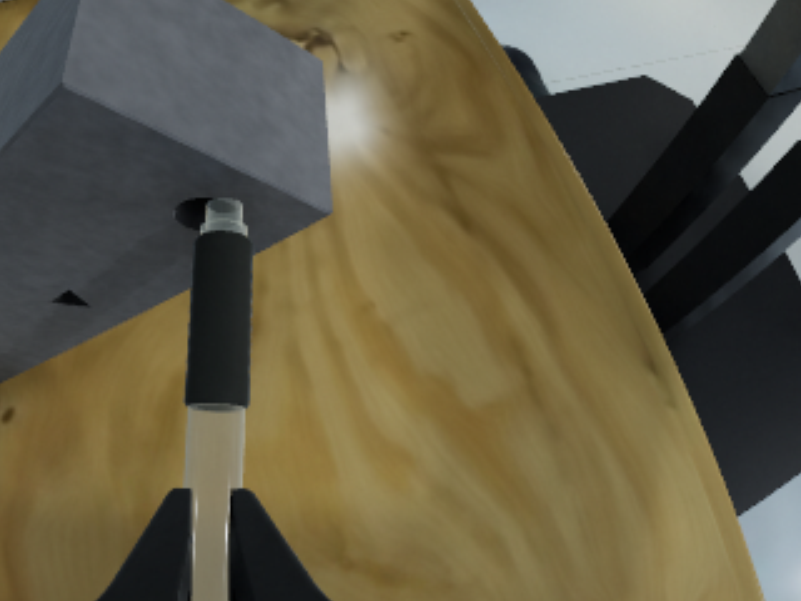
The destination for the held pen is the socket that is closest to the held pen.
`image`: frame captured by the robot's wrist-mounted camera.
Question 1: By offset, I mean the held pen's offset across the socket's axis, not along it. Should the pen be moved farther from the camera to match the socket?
Yes

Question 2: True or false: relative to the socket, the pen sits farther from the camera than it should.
False

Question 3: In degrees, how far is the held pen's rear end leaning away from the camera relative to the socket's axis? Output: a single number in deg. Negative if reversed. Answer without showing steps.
6.8

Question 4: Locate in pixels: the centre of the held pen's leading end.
x=224, y=205

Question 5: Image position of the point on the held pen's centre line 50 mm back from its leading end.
x=212, y=485

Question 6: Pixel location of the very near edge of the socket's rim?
x=207, y=197

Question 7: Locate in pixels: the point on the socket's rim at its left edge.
x=173, y=213

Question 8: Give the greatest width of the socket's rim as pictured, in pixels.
67 px

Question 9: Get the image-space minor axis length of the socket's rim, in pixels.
34 px

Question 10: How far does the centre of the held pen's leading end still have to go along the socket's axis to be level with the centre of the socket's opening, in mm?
1.6 mm

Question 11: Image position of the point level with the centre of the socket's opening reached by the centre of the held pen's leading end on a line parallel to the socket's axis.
x=225, y=198
